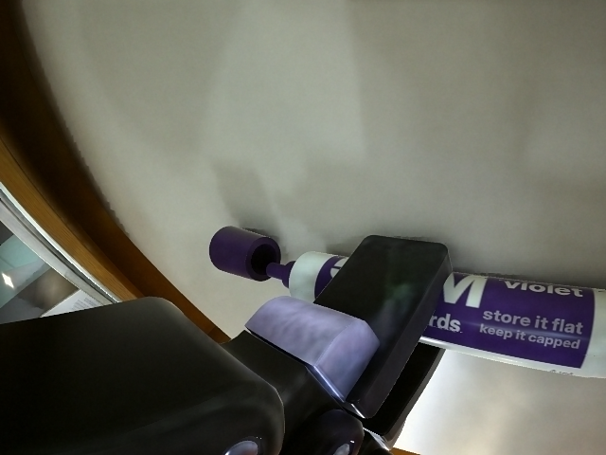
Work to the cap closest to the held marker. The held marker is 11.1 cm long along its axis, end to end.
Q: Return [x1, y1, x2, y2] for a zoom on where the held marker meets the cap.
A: [230, 200, 340, 310]
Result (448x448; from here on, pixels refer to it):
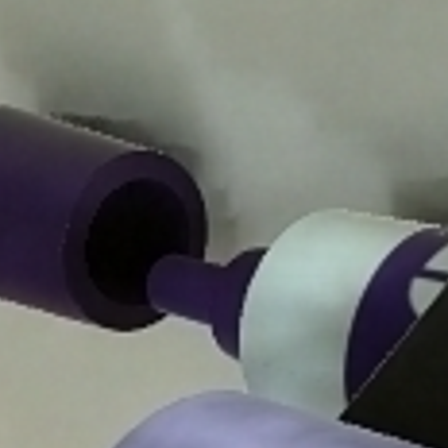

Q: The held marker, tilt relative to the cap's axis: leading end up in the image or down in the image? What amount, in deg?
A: Down, 2°

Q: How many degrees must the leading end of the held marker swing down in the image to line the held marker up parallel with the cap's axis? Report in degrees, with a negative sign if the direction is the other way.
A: -2

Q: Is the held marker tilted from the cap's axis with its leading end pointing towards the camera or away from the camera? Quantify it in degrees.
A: 0°

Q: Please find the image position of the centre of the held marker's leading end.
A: (154, 279)

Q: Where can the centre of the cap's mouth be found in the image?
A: (139, 242)

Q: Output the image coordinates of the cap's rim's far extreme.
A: (186, 258)

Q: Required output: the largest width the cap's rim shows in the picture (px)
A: 130 px

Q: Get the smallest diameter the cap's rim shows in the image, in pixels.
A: 100 px

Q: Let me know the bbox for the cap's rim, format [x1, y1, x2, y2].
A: [86, 178, 189, 306]

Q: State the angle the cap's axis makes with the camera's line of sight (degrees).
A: 39°

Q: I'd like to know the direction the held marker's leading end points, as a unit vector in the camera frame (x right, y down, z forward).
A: [-0.72, -0.07, 0.69]

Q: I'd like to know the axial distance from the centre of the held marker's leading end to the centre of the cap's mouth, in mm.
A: 3 mm

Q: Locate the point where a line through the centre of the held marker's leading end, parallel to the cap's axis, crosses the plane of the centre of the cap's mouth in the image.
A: (136, 273)

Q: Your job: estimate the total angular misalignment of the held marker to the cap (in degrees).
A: 2°
